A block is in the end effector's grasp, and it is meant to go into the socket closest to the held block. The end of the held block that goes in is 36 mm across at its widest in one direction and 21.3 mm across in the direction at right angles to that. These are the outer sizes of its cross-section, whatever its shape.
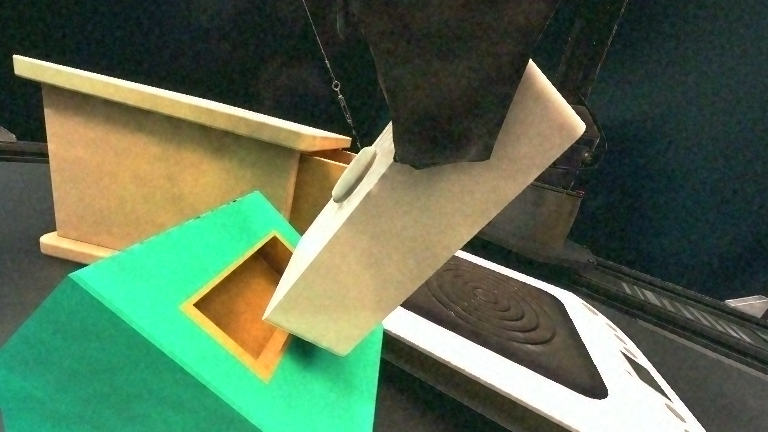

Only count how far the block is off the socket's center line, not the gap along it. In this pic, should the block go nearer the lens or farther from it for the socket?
Nearer
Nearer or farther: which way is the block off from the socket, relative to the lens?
Farther
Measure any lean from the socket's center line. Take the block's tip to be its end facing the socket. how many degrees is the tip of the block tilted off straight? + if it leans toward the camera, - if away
-4.3°
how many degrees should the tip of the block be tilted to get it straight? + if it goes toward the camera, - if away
+4.3°
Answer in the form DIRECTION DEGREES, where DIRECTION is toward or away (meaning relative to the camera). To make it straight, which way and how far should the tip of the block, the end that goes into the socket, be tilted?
toward 4.3
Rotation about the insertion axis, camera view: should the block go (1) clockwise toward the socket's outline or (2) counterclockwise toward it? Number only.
1
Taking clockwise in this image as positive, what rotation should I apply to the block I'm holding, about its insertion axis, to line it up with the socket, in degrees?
+9.5°
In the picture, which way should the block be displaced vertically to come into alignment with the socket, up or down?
Up
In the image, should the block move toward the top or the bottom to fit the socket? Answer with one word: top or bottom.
top
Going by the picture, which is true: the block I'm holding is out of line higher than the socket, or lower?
lower
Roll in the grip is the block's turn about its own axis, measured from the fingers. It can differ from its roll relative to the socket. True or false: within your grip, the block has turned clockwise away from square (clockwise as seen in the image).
False
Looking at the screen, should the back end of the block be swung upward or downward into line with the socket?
downward
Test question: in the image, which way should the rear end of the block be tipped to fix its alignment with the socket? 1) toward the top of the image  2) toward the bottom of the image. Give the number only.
2
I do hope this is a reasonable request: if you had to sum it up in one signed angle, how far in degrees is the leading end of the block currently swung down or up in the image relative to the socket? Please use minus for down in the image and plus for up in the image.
-11.7°
